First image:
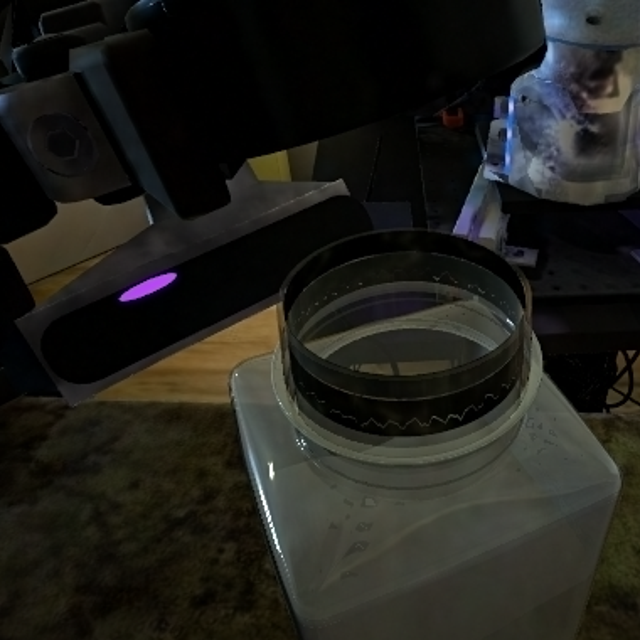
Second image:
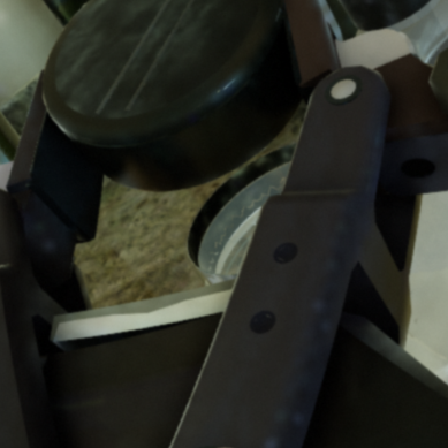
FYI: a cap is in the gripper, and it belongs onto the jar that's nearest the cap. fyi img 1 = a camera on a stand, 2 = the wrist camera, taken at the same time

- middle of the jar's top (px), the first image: (405, 292)
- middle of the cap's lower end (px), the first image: (369, 95)
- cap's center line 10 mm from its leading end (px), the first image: (344, 24)
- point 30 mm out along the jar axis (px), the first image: (398, 140)
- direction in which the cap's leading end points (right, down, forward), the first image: [0.29, 0.83, 0.48]
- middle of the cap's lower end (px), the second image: (194, 88)
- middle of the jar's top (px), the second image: (267, 203)
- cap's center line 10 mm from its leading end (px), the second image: (173, 58)
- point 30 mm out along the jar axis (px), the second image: (199, 114)
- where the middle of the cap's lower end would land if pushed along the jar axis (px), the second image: (279, 203)
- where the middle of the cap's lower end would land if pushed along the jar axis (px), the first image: (384, 293)

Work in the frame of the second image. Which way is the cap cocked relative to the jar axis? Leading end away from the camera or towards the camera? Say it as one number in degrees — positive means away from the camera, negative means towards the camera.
20

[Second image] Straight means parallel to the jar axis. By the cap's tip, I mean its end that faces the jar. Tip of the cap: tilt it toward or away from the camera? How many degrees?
Toward, 20°

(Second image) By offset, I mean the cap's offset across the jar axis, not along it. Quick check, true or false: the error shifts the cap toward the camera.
True

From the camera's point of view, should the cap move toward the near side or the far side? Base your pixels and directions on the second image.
Toward the far side.

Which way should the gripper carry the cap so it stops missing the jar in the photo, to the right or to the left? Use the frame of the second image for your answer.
It should carry it to the left.

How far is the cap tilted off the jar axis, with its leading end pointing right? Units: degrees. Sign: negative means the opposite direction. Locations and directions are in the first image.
16

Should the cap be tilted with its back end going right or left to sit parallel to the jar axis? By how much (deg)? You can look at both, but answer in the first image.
16° right
